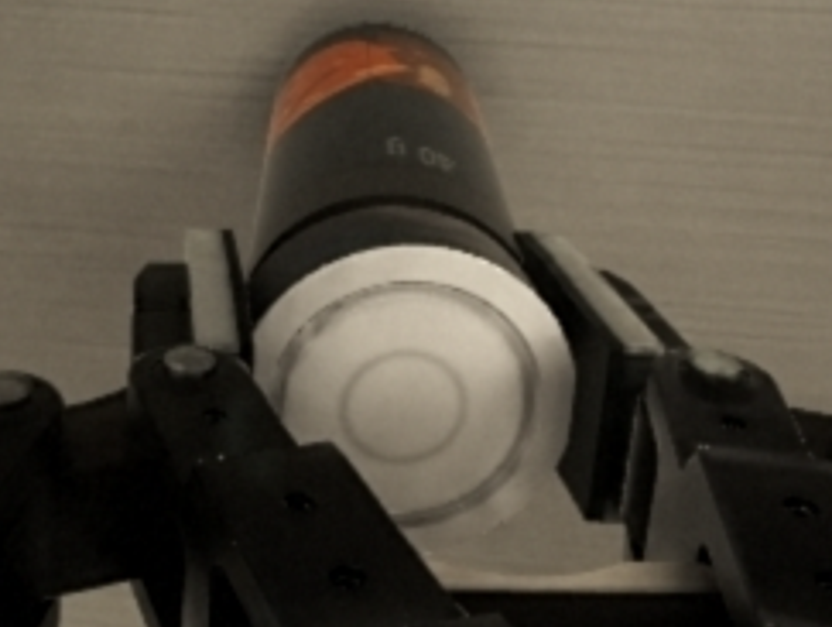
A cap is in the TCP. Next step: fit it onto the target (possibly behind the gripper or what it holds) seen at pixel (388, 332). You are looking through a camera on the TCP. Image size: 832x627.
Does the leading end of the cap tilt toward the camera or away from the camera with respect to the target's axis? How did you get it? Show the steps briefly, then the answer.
Leading end at [383, 356]
10 mm back along its center line: [399, 396]
If it were straight, that would be at [386, 400]
The difference has a component of 3.2 px toward the camera
At about 7.27 px/mm, that's 3.2 / 7.27 = 0.4 mm
Its rear end leans asin(0.4 / 10) = 2° that way, so its leading end points away from the camera
Answer: Away
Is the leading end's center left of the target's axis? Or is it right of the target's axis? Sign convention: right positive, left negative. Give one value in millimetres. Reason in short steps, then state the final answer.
Leading end at [383, 356], target at [388, 332]
Gap along the axis ≈ 9.8 mm
Pushed straight on, it lands at [381, 318]
Its miss has a component of 5.9 px left
Scale that way ≈ 7.54 px/mm
Offset = 5.9 / 7.54 = 0.8 mm
Answer: -0.8
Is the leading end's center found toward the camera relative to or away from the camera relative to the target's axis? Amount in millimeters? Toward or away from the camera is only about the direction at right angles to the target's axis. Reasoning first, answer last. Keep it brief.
Leading end at [383, 356], target at [388, 332]
Gap along the axis ≈ 9.8 mm
Pushed straight on, it lands at [381, 318]
Its miss has a component of 14.5 px toward the camera
Scale that way ≈ 6.57 px/mm
Offset = 14.5 / 6.57 = 2.2 mm
Answer: Toward, 2.2 mm
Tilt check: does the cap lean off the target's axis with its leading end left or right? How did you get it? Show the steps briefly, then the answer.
Leading end at [383, 356]
10 mm back along its center line: [399, 396]
If it were straight, that would be at [386, 400]
The difference has a component of 12.8 px right
At about 8.54 px/mm, that's 12.8 / 8.54 = 1.5 mm
Its rear end leans asin(1.5 / 10) = 9° that way, so its leading end points left
Answer: Left
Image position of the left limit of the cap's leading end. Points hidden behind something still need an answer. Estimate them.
[224, 372]
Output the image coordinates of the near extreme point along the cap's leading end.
[373, 207]
